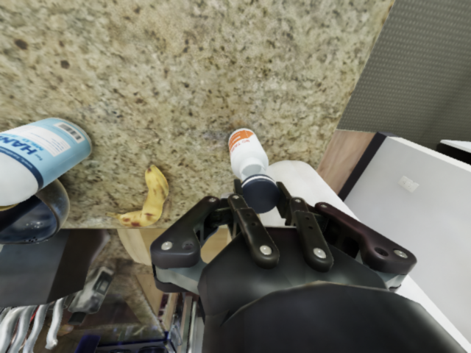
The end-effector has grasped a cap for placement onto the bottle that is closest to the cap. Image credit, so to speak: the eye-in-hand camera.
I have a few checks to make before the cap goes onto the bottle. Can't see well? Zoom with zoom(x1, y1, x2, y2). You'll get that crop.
zoom(190, 130, 290, 230)
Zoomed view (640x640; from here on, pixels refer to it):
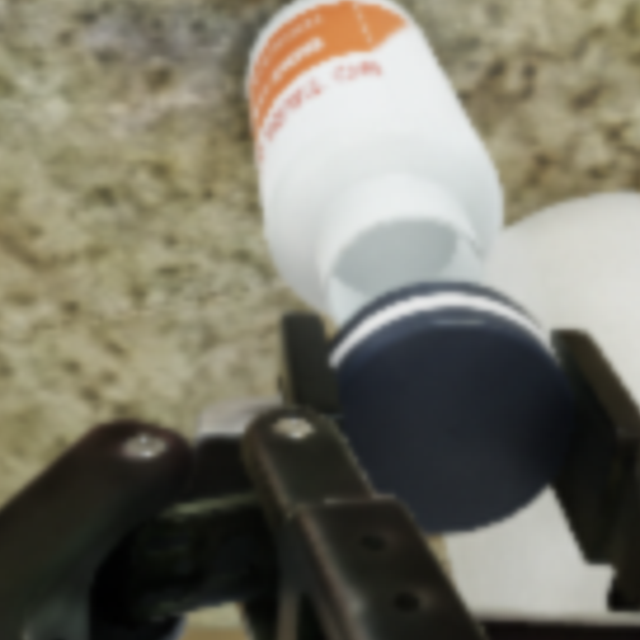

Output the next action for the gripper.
Swing the cap's back end 10 degrees away from the viewer, pivoting on its leading end. Shift the cap 2.2 mm away from the viewer. Then slide it straight on.

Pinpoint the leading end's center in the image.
(435, 387)

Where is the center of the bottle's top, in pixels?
(405, 284)

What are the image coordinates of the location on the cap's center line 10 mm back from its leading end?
(444, 420)

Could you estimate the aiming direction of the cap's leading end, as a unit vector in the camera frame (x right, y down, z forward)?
[-0.02, -0.44, 0.90]

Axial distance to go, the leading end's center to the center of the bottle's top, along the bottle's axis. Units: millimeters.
33.2 mm

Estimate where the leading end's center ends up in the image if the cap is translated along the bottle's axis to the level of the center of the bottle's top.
(400, 276)
